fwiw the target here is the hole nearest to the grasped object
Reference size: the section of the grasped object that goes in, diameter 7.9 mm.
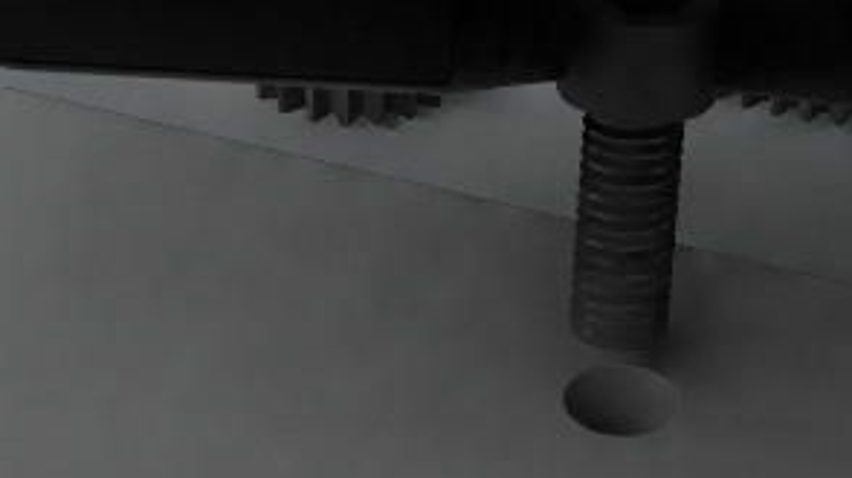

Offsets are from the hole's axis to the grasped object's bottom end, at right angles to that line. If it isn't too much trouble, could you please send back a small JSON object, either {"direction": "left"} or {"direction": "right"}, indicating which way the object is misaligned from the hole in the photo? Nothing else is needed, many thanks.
{"direction": "left"}
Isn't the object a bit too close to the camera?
No
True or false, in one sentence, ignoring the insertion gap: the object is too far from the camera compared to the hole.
True, it is too far from the camera.
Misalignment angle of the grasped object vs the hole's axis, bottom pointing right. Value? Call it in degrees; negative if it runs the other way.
-1
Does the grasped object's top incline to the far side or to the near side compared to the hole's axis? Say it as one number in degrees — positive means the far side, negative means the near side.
9
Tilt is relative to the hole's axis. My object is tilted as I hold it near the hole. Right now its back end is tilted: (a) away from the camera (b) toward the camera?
a
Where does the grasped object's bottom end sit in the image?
(617, 327)
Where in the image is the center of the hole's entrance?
(621, 398)
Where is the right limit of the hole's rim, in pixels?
(678, 402)
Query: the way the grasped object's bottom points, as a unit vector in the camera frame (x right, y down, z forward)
[-0.06, 0.89, 0.46]
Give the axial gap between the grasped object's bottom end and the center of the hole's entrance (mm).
4.5 mm
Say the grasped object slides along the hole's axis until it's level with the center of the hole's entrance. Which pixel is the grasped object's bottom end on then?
(615, 372)
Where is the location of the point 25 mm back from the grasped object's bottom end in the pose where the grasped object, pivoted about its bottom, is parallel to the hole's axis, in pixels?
(633, 57)
